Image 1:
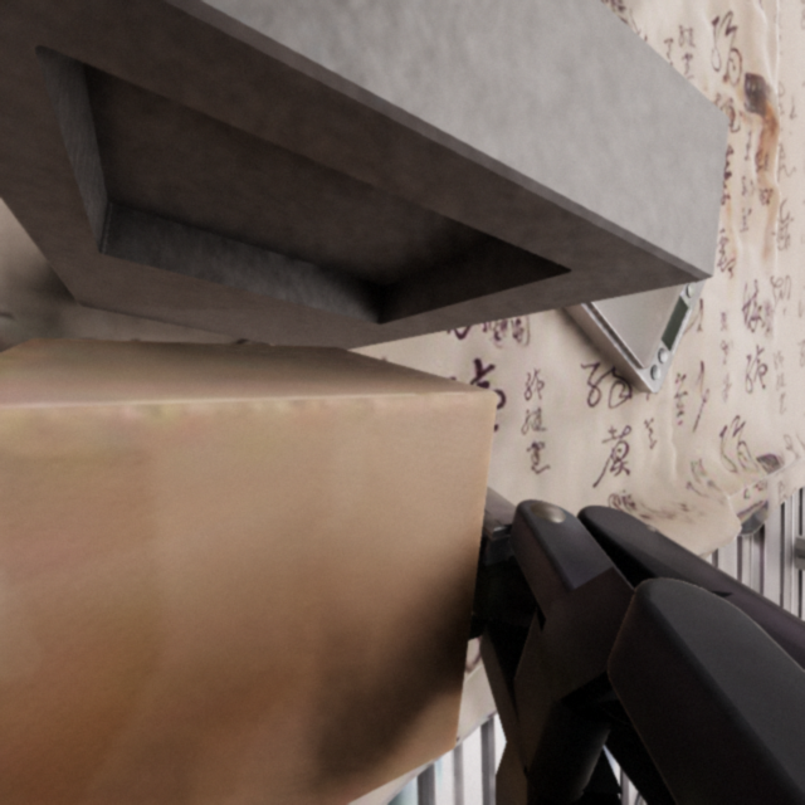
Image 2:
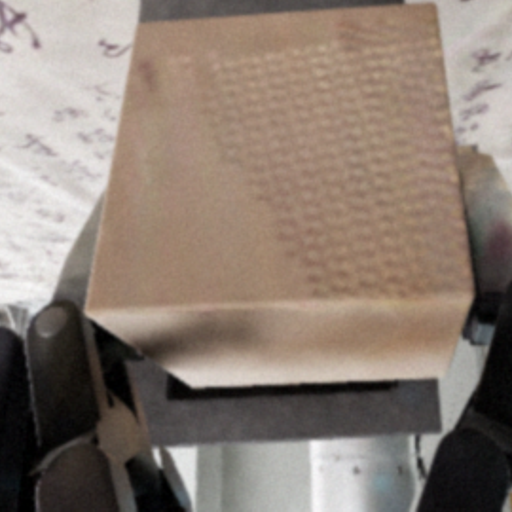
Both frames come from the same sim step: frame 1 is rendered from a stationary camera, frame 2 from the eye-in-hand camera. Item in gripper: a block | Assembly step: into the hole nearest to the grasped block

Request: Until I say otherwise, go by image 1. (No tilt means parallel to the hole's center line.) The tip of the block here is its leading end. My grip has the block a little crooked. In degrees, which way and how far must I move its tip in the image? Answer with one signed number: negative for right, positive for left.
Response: -7°
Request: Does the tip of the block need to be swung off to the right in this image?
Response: Yes.
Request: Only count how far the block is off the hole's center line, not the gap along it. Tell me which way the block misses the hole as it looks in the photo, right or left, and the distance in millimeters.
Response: Left, 8.4 millimeters
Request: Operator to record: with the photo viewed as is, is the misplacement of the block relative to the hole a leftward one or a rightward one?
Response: Leftward
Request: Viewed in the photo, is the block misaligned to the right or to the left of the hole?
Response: Left
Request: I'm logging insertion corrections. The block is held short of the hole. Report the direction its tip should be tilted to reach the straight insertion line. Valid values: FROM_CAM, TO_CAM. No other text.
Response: FROM_CAM
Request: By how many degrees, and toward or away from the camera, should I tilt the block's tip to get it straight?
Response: 12 degrees, away from the camera.
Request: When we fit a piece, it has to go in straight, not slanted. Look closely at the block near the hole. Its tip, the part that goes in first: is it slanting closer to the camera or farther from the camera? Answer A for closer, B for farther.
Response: A
